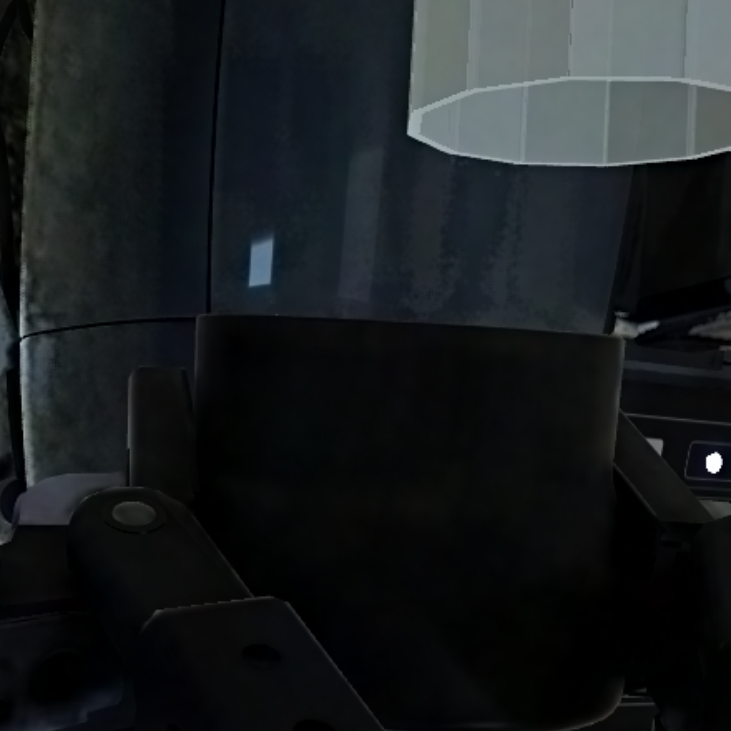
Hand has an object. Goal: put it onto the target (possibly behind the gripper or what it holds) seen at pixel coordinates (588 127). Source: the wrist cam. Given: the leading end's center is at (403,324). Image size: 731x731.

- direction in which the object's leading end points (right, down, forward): [0.05, -1.00, -0.01]
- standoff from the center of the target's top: 24.4 mm
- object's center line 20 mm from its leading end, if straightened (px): (394,501)
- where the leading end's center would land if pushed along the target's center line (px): (415,112)
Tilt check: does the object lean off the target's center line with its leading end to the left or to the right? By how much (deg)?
0 deg
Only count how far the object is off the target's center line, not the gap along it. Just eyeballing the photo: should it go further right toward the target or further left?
It should go further right.
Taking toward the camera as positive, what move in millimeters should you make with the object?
-6.9 mm
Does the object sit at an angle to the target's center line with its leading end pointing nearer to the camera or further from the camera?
nearer
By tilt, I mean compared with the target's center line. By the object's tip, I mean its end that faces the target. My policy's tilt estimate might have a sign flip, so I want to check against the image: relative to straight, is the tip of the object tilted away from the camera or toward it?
The tip is tilted toward the camera.
